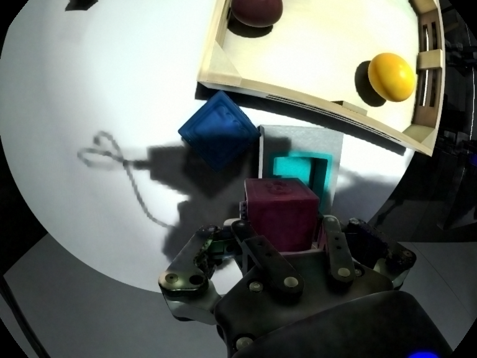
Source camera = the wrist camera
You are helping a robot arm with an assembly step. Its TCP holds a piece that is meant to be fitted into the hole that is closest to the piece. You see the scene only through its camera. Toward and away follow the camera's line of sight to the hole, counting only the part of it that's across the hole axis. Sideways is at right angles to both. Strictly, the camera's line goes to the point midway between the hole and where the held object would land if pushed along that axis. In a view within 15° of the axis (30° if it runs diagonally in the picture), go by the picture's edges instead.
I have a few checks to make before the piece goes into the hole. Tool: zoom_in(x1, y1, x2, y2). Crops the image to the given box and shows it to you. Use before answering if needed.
zoom_in(150, 70, 370, 290)
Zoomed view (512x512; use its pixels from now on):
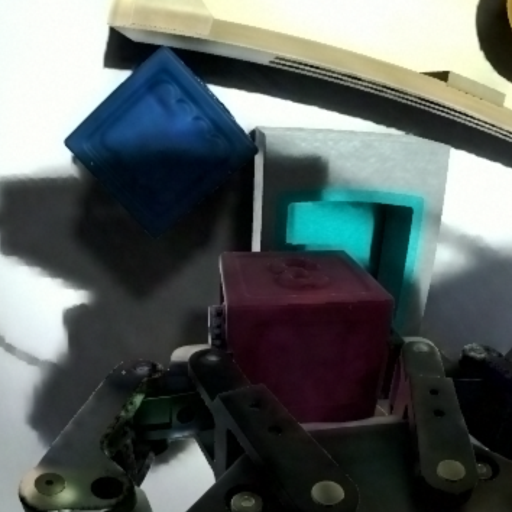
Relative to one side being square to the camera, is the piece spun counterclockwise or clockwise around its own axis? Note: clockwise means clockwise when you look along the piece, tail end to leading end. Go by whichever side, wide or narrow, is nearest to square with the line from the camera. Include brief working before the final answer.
Across its leading end, its midline runs from (219, 311) to (340, 307)
Square to the camera, that would run from (224, 332) to (337, 285)
So it's rolled about 23° clockwise
Final answer: clockwise
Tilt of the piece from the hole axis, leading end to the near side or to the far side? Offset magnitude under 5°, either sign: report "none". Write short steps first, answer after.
If it were straight, the piece would be seen about 29° from end-on
It's seen about 27° from end-on
Its tail end leans 29 - 27 = 2° to the near side, so its leading end points to the far side
Final answer: none
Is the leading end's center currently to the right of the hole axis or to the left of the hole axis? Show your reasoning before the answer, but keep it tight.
Leading end at (281, 309), hole at (347, 266)
Gap along the axis ≈ 9.7 mm
Pushed straight in, it lands at (278, 299)
Its miss has a component of 76.1 px left
Scale that way ≈ 2.25 px/mm
Offset = 76.1 / 2.25 = 33.8 mm
Final answer: left
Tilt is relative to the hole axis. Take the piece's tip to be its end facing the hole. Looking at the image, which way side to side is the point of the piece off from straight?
Left
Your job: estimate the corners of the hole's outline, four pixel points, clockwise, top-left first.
(288, 199), (414, 203), (394, 323), (279, 325)
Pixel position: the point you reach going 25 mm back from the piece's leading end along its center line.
(292, 336)
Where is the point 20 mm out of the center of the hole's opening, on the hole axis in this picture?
(360, 284)
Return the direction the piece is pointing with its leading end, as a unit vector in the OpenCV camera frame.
[-0.01, -0.29, 0.96]
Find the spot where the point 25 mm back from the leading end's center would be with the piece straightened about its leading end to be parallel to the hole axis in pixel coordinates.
(290, 340)
